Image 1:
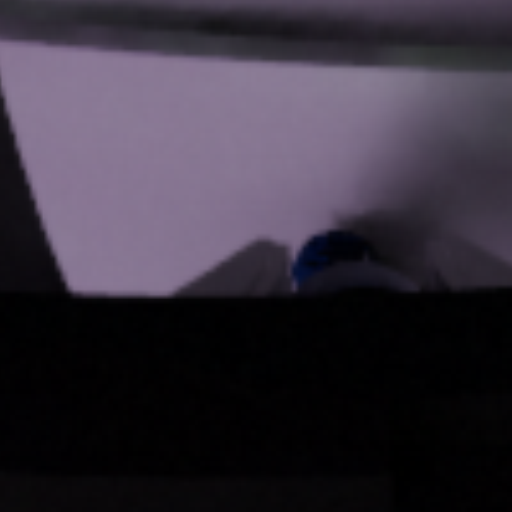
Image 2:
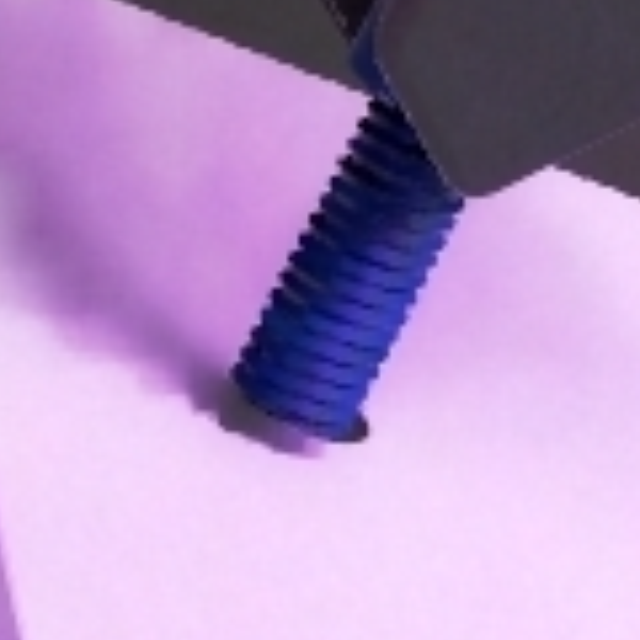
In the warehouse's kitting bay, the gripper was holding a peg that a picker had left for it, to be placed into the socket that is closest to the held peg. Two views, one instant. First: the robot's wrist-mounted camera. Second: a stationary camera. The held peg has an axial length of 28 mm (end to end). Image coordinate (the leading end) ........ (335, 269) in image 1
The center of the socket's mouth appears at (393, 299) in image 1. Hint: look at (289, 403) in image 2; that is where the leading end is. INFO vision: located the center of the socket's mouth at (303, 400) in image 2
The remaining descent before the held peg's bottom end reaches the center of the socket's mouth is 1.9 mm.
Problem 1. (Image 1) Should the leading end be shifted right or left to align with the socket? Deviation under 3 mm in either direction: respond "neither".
right

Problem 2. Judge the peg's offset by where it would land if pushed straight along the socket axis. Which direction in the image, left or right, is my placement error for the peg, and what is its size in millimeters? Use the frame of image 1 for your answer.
Left, 5 mm
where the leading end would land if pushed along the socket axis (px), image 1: (335, 263)
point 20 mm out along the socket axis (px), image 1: (406, 364)
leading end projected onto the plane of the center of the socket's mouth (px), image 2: (273, 430)
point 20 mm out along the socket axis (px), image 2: (455, 125)
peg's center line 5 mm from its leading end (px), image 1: (340, 283)
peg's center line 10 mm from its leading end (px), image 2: (365, 255)

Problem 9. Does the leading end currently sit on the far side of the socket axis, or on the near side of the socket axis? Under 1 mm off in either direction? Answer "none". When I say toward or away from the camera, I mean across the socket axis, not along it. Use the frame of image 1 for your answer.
near side

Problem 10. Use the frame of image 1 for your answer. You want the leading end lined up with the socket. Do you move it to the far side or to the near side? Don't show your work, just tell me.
far side

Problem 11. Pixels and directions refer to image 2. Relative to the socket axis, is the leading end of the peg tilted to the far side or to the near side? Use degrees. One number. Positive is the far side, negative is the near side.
-2

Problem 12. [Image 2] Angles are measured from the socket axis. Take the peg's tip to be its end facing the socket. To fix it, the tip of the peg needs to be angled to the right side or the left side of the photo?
It needs to be angled to the left side.
